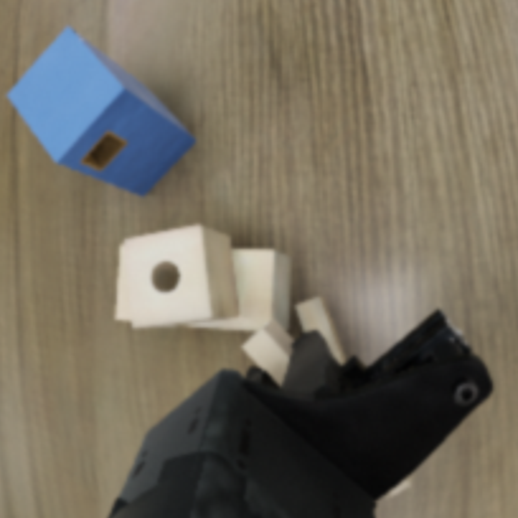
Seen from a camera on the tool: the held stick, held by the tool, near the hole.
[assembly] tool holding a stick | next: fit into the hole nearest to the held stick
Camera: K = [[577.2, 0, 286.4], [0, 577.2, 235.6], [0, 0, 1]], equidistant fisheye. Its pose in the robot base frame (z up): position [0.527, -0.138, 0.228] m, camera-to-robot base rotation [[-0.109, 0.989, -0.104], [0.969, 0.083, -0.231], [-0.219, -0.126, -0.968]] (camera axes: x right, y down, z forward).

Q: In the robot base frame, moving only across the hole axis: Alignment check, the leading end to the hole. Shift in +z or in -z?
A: -z

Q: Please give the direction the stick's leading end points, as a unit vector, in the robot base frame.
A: [-0.66, -0.72, 0.20]

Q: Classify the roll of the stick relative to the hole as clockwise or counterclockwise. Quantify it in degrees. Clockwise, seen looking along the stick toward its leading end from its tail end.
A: Can't tell exactly from this view: probably between 9.0° clockwise and 28.0° counterclockwise. A closer look or another angle would help.

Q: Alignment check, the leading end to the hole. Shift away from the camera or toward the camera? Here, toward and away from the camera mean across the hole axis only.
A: away

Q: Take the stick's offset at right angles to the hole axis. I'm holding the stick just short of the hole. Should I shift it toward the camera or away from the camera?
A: I should shift it away from the camera.

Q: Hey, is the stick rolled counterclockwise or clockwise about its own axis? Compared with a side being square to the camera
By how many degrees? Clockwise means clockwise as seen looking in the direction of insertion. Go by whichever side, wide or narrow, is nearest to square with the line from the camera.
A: Hard to tell from this view: somewhere between 23.0° counterclockwise and 59.0° counterclockwise. I'd look again from closer, or from another side.

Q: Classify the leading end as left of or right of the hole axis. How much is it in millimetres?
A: 0 mm

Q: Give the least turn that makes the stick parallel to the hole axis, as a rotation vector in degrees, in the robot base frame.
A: [9, -8, 2]

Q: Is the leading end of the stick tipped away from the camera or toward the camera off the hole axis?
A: toward

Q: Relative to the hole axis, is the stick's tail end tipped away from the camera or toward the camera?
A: away
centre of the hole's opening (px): (104, 151)
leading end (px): (257, 332)
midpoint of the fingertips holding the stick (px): (303, 374)
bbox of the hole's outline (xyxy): [83, 133, 125, 168]
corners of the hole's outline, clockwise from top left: (107, 133), (125, 143), (101, 168), (83, 160)
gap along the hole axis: 89 mm
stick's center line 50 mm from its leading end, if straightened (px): (367, 452)
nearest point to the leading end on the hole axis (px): (260, 333)
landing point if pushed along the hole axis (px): (97, 144)
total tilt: 11.9°
